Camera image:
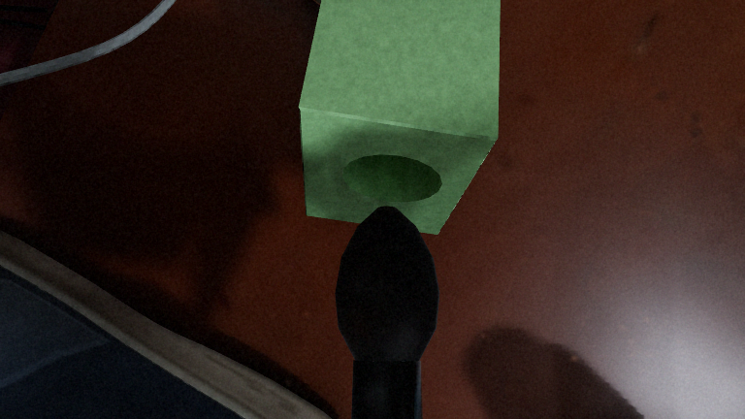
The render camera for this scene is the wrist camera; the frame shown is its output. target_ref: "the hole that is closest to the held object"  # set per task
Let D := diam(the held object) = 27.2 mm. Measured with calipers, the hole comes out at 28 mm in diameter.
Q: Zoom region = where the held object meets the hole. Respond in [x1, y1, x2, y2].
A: [160, 49, 530, 419]
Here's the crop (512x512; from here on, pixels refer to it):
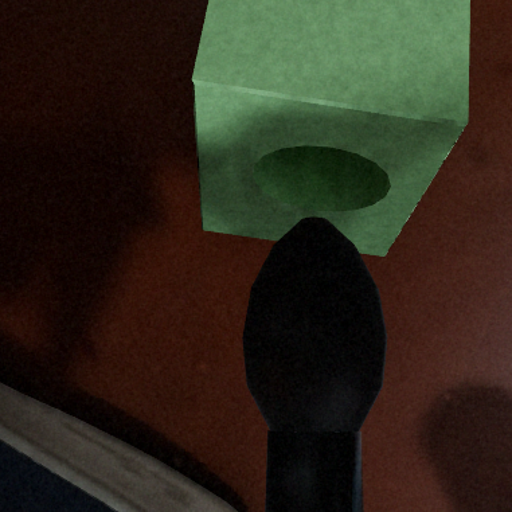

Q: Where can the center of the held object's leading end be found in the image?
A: x=314, y=220

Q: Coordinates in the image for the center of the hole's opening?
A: x=321, y=181

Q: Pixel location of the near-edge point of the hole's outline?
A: x=325, y=146

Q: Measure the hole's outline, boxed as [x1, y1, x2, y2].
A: [253, 145, 390, 211]

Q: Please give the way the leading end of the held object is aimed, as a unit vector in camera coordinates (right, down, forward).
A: [0.01, -0.96, 0.28]

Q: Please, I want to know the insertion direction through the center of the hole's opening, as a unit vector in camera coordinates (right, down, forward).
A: [0.12, -0.91, 0.41]

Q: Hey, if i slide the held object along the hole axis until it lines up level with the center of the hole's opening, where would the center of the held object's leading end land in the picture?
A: x=318, y=181

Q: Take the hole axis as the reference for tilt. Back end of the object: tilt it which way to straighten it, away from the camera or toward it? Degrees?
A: Toward the camera, 8.0°

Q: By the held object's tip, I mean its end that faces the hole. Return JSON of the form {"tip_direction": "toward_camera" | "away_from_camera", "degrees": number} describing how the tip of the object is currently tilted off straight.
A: {"tip_direction": "toward_camera", "degrees": 8.0}

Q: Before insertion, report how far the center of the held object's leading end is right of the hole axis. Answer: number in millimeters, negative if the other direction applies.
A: -0.4

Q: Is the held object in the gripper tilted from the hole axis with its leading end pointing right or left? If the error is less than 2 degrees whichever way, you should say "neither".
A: left

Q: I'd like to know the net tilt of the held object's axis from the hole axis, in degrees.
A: 10.2 degrees
